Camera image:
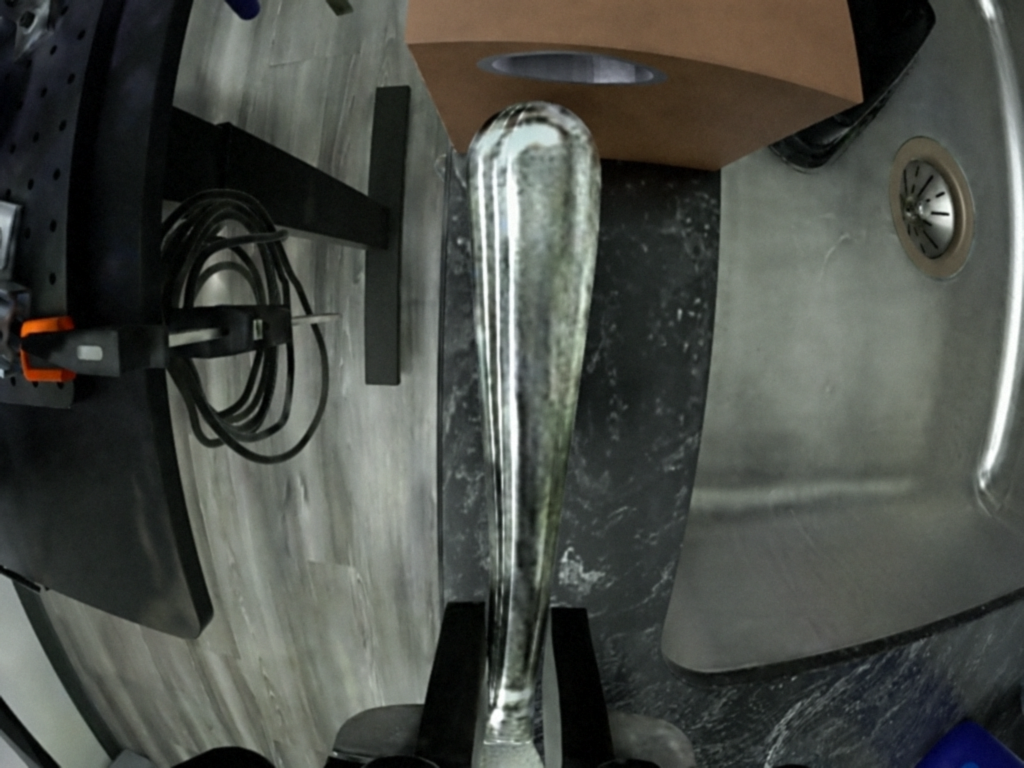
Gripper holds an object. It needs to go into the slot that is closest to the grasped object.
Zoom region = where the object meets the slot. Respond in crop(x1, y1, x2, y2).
crop(280, 30, 800, 550)
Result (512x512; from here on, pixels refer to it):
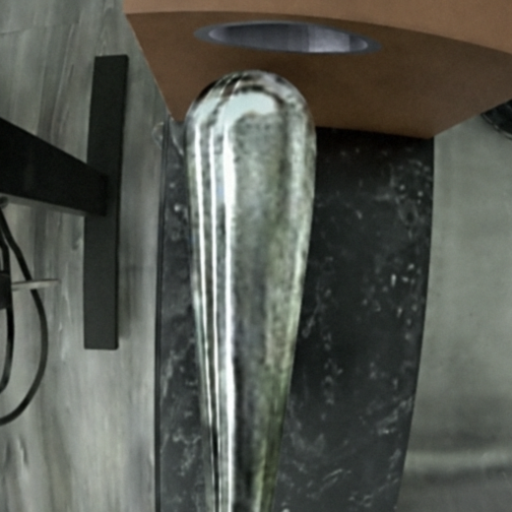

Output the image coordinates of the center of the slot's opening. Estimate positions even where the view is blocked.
(289, 38)

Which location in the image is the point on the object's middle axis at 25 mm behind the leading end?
(249, 209)

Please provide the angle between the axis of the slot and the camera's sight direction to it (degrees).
65 degrees

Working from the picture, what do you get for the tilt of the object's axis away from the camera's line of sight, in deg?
64 degrees

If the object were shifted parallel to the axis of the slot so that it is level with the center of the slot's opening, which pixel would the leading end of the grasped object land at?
(254, 38)

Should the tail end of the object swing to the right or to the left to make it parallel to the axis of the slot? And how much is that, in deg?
0 degrees

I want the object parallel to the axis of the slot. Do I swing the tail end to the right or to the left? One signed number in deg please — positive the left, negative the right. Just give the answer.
0

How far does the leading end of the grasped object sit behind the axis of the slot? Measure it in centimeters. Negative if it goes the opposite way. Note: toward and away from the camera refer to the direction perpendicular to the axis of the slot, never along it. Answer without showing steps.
0.06

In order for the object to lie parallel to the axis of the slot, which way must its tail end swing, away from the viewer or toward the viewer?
Away

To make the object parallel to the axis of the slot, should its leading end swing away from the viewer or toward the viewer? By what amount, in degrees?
Toward, 5 degrees

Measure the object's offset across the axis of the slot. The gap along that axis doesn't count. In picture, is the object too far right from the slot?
No
